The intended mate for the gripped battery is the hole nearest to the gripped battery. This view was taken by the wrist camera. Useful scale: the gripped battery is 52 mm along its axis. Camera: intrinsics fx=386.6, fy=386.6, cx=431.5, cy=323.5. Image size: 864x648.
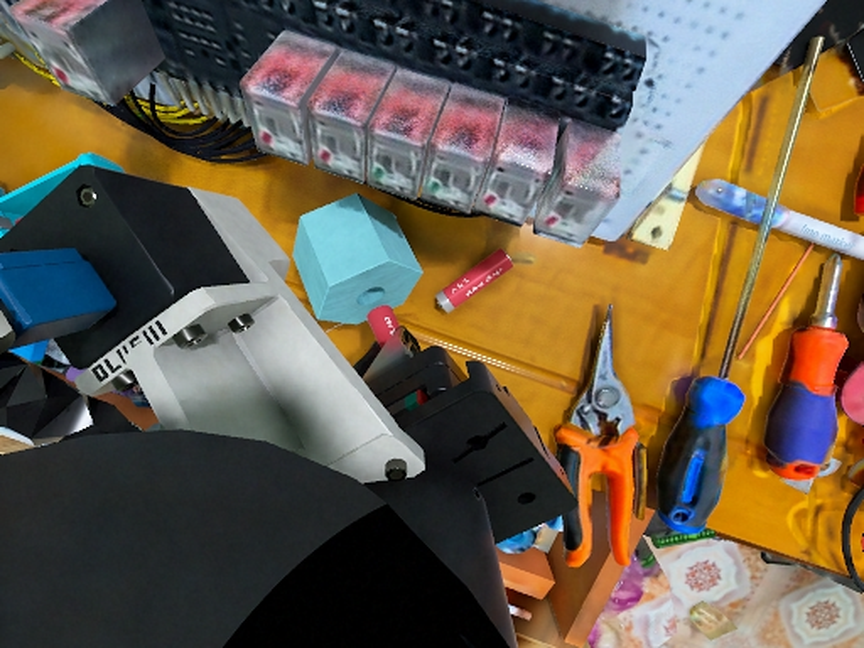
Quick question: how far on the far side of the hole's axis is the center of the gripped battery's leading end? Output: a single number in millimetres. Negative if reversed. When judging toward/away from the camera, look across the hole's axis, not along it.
9.2
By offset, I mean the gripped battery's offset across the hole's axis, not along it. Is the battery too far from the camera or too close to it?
Too far from the camera, by 9.2 mm.
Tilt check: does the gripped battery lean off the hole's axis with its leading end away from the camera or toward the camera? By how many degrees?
Toward, 2°
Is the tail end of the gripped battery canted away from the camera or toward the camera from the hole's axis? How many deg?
Away, 2°
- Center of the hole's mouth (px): [371, 296]
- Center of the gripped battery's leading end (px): [378, 311]
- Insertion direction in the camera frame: [-0.42, -0.84, 0.33]
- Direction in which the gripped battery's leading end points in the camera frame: [-0.43, -0.85, 0.31]
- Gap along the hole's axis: 5.3 mm
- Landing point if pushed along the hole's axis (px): [374, 303]
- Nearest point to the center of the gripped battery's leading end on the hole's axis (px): [374, 304]
